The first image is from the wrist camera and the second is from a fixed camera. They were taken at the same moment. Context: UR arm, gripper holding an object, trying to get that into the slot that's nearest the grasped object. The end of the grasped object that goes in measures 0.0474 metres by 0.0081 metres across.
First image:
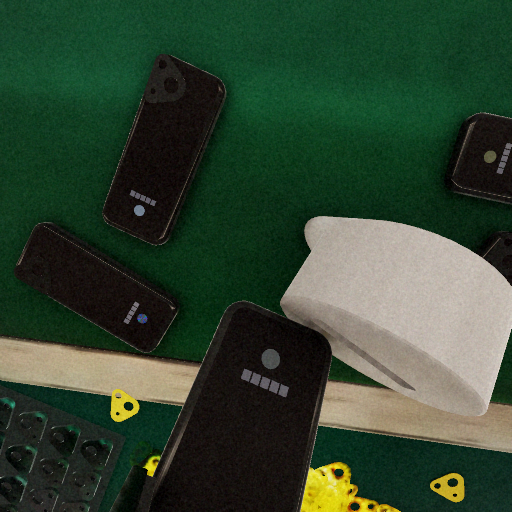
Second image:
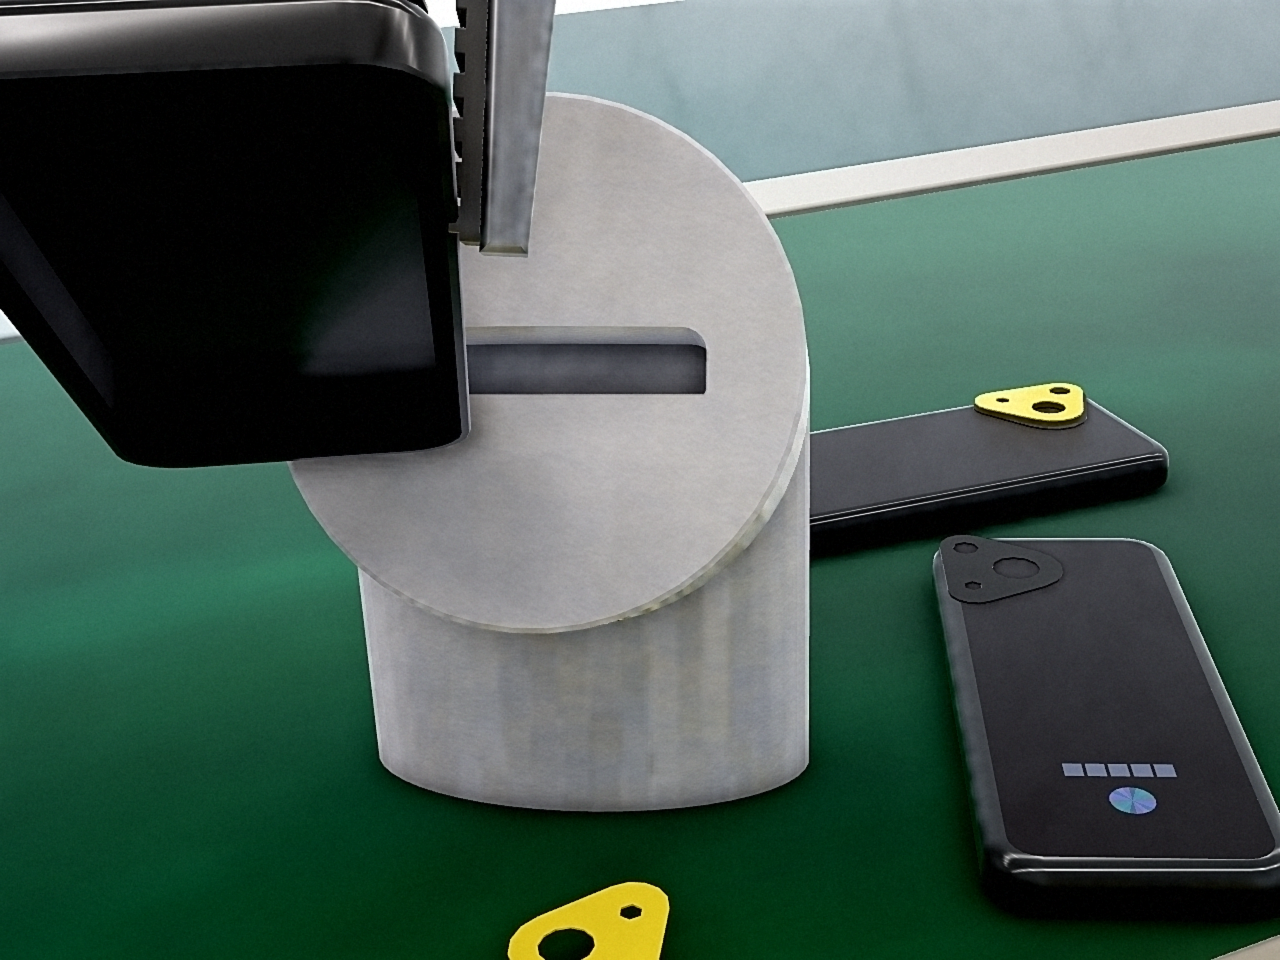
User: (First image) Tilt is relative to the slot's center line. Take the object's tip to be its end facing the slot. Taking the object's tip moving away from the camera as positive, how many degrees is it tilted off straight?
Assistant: 7°
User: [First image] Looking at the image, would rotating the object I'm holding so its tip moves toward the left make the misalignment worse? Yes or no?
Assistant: Yes
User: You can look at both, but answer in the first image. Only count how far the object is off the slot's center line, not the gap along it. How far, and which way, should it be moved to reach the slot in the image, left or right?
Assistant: 33.8 mm right
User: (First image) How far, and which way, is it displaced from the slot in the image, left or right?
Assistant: 33.8 mm left
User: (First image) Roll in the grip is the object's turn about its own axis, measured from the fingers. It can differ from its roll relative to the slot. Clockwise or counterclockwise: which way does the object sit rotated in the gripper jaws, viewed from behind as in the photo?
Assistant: Counterclockwise
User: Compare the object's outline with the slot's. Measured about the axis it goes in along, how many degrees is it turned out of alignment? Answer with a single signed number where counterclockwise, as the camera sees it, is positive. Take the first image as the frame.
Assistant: +6 degrees
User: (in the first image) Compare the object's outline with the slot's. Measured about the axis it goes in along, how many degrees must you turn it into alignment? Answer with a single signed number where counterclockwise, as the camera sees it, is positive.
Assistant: -6 degrees
